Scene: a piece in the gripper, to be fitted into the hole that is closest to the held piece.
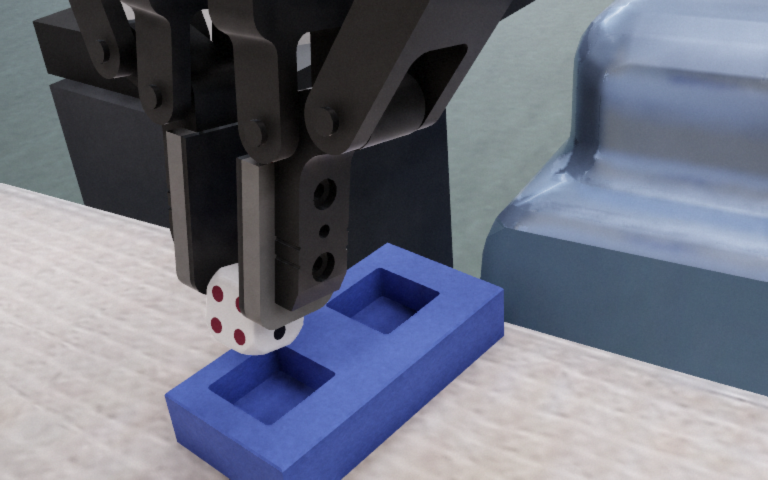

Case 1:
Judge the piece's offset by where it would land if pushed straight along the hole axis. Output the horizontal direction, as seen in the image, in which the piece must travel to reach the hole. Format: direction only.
right

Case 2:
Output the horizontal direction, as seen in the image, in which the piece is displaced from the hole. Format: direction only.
left

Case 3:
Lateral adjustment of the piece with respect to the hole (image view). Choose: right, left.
Right

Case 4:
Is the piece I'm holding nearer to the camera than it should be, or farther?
It's farther than it should be.

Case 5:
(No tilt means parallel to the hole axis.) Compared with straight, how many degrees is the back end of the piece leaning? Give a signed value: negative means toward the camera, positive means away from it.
+10°

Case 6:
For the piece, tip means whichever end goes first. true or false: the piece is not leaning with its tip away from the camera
true

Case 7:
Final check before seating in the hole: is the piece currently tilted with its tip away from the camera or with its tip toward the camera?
It is tilted with its tip 10° toward the camera.

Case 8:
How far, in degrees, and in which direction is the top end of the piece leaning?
13° to the right

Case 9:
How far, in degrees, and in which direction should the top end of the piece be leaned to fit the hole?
13° to the left

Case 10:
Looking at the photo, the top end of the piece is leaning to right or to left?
right
